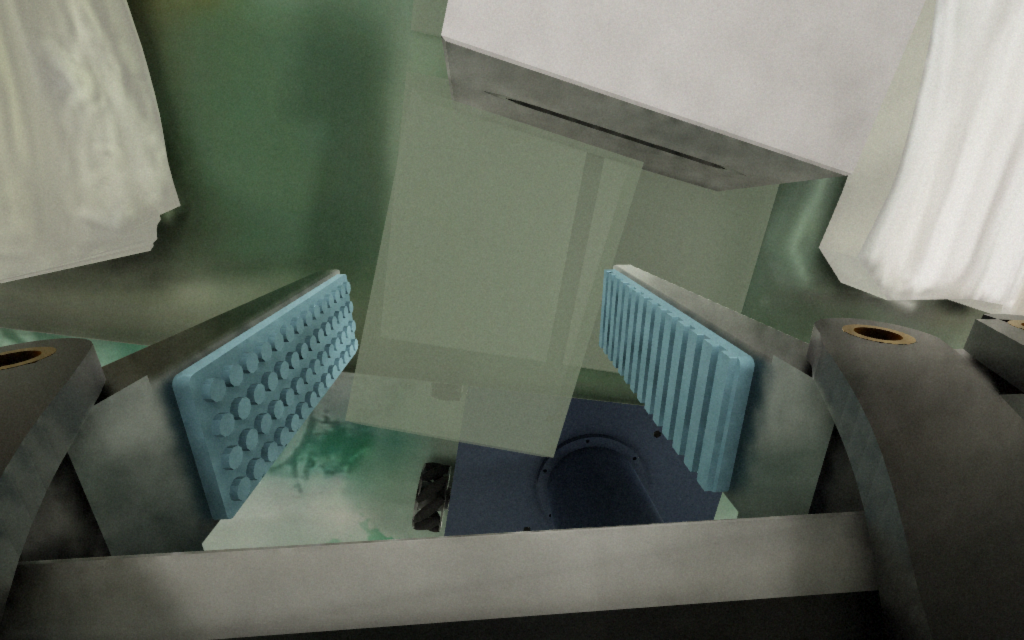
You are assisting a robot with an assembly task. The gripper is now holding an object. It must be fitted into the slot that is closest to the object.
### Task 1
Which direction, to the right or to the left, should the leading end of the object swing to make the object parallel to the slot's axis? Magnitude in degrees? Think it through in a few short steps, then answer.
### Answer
Leading end at (534, 126)
50 mm back along its center line: (487, 309)
If it were straight, that would be at (487, 308)
The difference has a component of 0.5 px to the right
At about 3.5 px/mm, that's 0.5 / 3.5 = 0.1 mm
Its back end leans asin(0.1 / 50) = 0° that way
Answer: 0 deg

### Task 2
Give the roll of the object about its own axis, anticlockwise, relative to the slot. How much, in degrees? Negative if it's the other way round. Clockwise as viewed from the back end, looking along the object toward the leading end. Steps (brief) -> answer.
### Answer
Across its leading end, its midline runs from (416, 88) to (640, 161)
Matched to the slot, that would run from (416, 89) to (641, 160)
So it's rolled about 1° clockwise
Answer: -1

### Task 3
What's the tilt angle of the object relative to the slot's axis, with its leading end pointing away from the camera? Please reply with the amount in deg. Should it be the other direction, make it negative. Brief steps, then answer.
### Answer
Leading end at (534, 126)
50 mm back along its center line: (487, 309)
If it were straight, that would be at (487, 308)
The difference has a component of 1.2 px nearer to the camera
At about 0.77 px/mm, that's 1.2 / 0.77 = 1.6 mm
Its back end leans asin(1.6 / 50) = 2° that way, so its leading end points further from the camera
Answer: 2

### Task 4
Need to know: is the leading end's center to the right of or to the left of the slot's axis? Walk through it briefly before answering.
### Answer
Leading end at (534, 126), slot at (621, 135)
Gap along the axis ≈ 4.7 mm
Pushed straight in, it lands at (538, 107)
Its miss has a component of 87.1 px to the left
Scale that way ≈ 3.78 px/mm
Offset = 87.1 / 3.78 = 23.0 mm
Answer: Left

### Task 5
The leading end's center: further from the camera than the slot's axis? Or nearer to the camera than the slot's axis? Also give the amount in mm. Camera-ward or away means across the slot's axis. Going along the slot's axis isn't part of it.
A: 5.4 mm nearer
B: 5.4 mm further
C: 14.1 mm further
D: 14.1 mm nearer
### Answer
A

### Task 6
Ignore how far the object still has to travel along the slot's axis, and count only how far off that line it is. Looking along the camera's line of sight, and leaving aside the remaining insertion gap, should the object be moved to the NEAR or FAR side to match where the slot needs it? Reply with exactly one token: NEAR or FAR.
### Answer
FAR

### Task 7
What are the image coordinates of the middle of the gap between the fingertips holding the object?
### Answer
(480, 305)
